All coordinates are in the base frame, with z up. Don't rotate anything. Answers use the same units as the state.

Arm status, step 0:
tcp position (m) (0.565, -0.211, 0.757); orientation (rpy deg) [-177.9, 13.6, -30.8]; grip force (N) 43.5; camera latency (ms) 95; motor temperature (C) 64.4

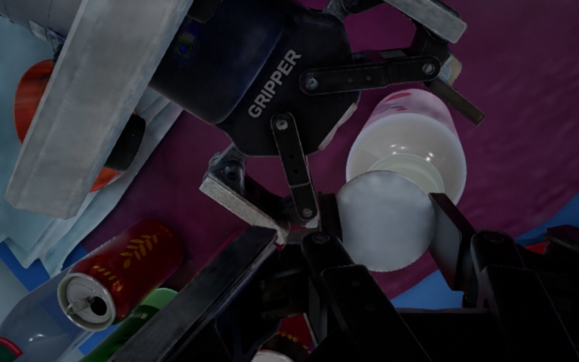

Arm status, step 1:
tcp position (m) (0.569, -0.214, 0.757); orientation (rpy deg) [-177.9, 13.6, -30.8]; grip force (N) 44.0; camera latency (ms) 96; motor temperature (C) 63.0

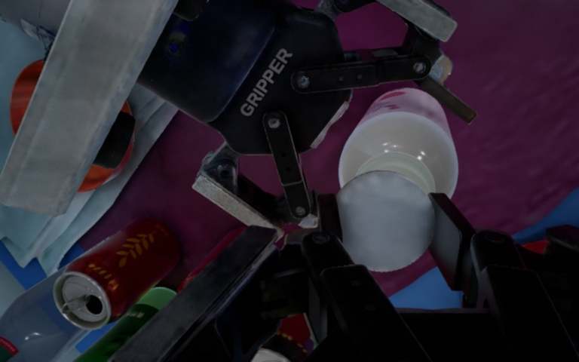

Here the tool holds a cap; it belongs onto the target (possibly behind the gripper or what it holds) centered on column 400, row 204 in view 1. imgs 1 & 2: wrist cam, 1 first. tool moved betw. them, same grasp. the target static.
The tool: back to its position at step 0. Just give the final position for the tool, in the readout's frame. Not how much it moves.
(0.565, -0.211, 0.757)

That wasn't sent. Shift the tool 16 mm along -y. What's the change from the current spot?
(0.000, -0.016, 0.000)
